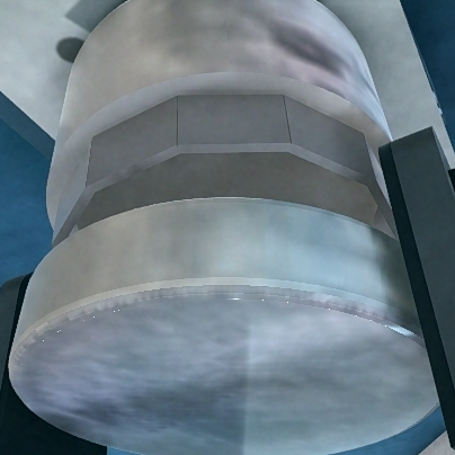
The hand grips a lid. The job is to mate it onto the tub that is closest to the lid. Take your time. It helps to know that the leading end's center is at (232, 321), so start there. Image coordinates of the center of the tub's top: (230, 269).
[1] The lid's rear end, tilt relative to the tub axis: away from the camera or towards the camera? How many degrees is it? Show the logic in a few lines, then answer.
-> If it were straight, the lid would be seen about 59° from end-on
It's seen about 61° from end-on
Its rear end leans 61 - 59 = 2° away from the camera, so its leading end points towards the camera
Answer: 2° away
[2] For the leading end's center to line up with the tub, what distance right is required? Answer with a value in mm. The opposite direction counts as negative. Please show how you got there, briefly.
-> Leading end at (232, 321), tub at (230, 269)
Gap along the axis ≈ 7.0 mm
Pushed straight on, it lands at (230, 281)
Its miss has a component of 0.9 px left
Scale that way ≈ 6.53 px/mm
Offset = 0.9 / 6.53 = 0.1 mm
Answer: 0.1
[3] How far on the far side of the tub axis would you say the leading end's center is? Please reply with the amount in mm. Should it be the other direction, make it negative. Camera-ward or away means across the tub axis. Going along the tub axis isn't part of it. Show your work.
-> Leading end at (232, 321), tub at (230, 269)
Gap along the axis ≈ 7.0 mm
Pushed straight on, it lands at (230, 281)
Its miss has a component of 12.1 px away from the camera
Scale that way ≈ 3.78 px/mm
Offset = 12.1 / 3.78 = 3.2 mm
Answer: 3.2
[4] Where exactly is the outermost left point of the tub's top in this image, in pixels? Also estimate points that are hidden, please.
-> (56, 279)
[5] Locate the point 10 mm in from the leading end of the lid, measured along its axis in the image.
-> (231, 385)
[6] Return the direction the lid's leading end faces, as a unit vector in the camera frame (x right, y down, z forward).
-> [0.01, -0.81, 0.59]
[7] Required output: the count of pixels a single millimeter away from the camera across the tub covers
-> 3.9
